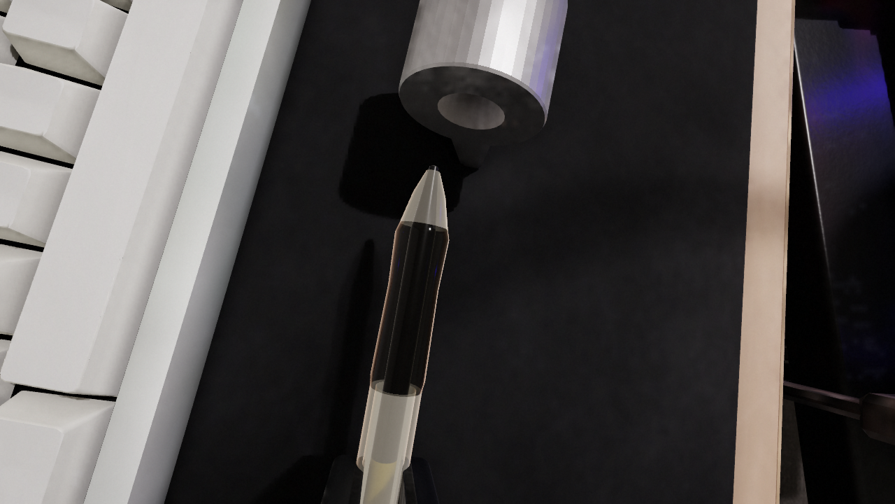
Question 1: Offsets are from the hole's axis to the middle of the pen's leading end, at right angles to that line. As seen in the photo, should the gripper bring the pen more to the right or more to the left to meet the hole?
It should bring it more to the right.
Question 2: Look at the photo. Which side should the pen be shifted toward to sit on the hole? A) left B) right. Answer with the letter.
B
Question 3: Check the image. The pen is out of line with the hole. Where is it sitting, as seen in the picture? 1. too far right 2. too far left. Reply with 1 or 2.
2
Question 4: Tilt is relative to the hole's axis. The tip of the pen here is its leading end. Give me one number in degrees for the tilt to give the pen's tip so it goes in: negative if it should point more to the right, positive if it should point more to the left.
-3°
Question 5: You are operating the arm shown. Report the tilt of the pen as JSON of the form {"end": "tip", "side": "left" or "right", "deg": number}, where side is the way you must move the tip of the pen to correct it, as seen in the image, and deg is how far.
{"end": "tip", "side": "right", "deg": 3}
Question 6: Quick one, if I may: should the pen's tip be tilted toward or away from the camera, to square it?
Away
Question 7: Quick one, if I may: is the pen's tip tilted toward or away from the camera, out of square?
Toward
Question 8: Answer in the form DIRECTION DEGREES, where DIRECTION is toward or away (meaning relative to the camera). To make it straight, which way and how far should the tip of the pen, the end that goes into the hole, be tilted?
away 3
